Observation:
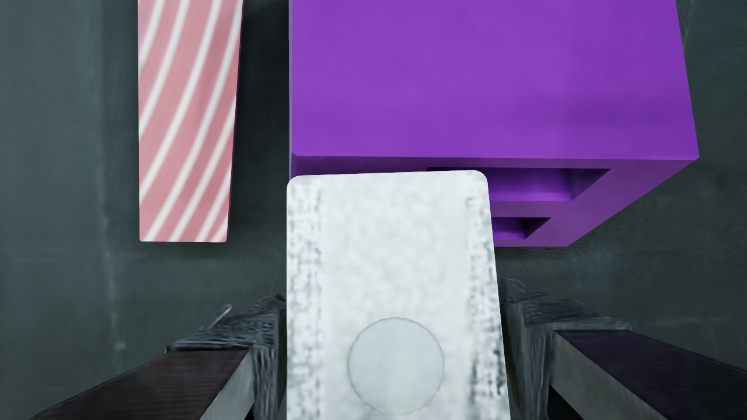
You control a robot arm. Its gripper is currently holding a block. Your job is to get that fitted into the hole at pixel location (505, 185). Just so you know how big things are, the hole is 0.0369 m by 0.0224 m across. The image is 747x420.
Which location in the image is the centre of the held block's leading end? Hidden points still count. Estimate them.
(386,195)
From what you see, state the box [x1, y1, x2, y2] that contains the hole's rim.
[409, 166, 611, 201]
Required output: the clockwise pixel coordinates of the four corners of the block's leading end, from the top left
(288,175), (485,169), (471,212), (299,218)
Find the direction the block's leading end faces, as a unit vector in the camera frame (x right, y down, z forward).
[-0.03, -0.93, 0.36]
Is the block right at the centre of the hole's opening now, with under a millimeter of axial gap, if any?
no
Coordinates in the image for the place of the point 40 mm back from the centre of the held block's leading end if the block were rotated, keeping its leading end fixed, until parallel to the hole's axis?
(393,407)
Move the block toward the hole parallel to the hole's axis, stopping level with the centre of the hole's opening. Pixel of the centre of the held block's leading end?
(385,172)
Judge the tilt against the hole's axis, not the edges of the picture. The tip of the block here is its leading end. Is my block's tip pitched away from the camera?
Yes.
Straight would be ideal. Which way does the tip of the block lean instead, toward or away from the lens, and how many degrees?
Away from the lens, 5°
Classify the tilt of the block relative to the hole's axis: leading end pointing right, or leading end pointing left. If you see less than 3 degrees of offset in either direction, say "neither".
neither
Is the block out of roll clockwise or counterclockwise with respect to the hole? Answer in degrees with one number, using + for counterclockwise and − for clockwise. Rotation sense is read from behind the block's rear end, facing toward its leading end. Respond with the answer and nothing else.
7
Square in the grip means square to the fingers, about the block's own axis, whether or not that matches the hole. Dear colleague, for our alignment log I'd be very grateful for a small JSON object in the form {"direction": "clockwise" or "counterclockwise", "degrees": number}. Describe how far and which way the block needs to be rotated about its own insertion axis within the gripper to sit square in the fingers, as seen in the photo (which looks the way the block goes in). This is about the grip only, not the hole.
{"direction": "clockwise", "degrees": 2}
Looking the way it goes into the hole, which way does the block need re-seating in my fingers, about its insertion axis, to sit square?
Clockwise
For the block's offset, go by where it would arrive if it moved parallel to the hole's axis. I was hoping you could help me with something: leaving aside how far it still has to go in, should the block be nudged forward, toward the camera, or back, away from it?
back
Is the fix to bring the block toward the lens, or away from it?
Away from the lens, 13.3 mm.
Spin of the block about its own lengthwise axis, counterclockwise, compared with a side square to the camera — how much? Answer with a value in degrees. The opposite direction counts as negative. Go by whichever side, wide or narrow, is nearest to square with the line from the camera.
-1
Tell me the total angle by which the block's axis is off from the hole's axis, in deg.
5 degrees
